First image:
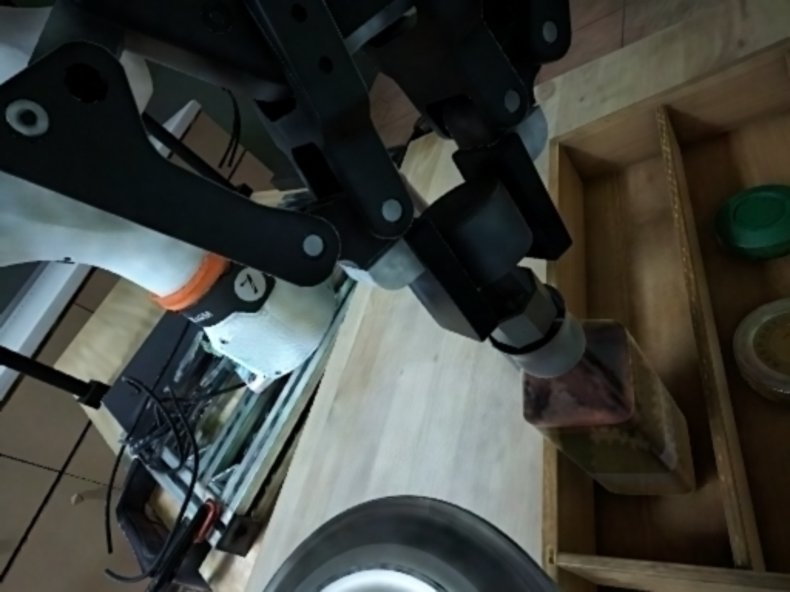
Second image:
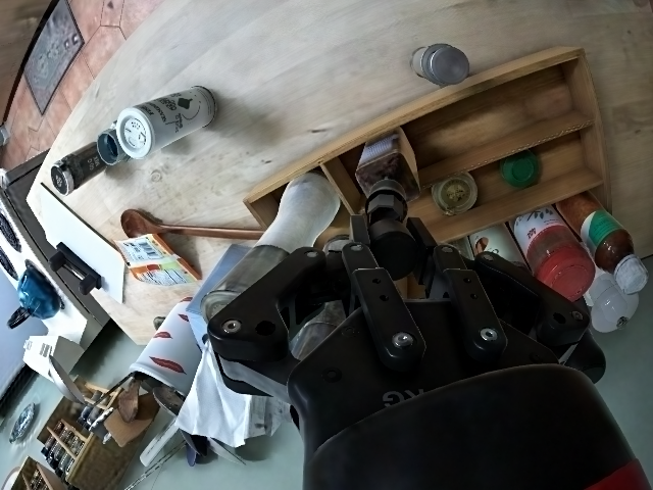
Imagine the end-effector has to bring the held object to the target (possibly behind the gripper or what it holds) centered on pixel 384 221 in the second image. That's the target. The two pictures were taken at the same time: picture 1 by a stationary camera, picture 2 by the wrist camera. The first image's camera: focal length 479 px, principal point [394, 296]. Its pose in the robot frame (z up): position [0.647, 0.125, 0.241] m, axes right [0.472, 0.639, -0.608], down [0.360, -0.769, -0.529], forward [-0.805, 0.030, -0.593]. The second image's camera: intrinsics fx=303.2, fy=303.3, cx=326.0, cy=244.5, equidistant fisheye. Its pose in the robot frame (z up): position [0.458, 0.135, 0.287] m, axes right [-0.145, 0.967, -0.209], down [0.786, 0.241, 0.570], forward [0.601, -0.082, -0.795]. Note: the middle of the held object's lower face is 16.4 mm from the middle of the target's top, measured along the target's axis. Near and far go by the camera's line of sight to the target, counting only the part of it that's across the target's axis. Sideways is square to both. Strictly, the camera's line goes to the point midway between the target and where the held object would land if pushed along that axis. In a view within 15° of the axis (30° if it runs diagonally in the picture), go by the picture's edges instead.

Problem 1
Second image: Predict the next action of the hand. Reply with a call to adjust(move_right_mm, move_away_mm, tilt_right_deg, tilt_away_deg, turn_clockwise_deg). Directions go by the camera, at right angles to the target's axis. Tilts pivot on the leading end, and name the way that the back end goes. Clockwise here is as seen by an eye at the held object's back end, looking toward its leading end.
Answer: adjust(-2.2, -3.5, -12, 11, 0)
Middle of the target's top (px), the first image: [502, 293]
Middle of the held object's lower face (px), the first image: [487, 258]
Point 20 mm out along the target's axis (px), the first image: [468, 255]
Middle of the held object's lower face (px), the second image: [386, 242]
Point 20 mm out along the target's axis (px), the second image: [382, 240]
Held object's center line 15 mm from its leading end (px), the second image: [392, 255]
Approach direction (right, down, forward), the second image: [0.21, -0.57, 0.79]
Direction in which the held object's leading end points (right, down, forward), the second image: [0.00, -0.42, 0.91]
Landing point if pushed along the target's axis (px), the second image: [388, 226]
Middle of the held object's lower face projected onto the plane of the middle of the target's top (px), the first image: [515, 290]

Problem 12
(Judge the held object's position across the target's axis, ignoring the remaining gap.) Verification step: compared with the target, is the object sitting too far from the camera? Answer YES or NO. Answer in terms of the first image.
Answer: NO

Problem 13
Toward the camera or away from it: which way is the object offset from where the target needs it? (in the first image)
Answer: Toward
